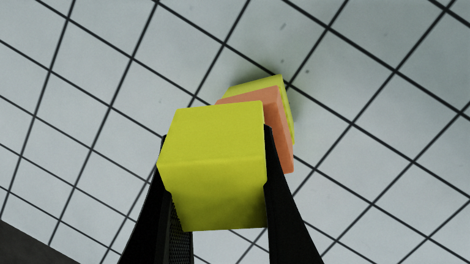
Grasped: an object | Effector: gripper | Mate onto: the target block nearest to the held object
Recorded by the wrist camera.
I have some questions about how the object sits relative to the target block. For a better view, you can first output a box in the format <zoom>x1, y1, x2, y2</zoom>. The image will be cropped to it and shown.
<zoom>90, 20, 320, 250</zoom>
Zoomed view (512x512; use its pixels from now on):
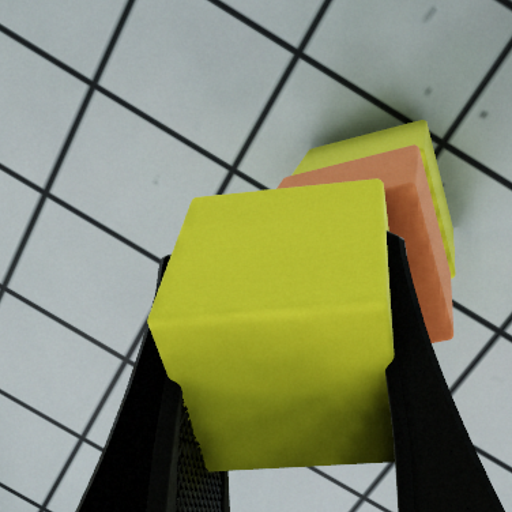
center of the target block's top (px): (353, 282)
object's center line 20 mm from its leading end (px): (292, 335)
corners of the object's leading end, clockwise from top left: (190, 195), (382, 175), (399, 325), (232, 338)
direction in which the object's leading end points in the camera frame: [0.05, -0.59, 0.81]
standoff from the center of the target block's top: 6.6 mm
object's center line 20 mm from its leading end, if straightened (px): (280, 310)
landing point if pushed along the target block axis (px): (307, 251)
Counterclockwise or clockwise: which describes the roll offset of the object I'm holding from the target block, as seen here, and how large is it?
Clockwise, 10°.
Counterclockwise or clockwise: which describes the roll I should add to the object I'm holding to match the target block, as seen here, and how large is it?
Counterclockwise, 10°.
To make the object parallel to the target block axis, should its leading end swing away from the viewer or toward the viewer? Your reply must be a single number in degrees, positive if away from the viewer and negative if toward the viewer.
12
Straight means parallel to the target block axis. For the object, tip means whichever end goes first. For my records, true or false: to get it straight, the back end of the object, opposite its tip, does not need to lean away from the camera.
True
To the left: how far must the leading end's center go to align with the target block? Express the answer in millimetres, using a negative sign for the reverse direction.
-10.8
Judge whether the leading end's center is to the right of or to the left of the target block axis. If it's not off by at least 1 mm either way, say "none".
left
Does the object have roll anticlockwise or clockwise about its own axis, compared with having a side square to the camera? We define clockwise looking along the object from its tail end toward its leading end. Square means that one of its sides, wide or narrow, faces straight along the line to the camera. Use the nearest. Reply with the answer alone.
anticlockwise
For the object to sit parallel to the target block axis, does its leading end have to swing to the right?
yes
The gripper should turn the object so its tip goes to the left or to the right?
So the tip goes to the right.
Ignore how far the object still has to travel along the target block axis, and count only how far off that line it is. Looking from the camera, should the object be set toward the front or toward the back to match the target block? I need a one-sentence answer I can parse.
It should be set toward the back.
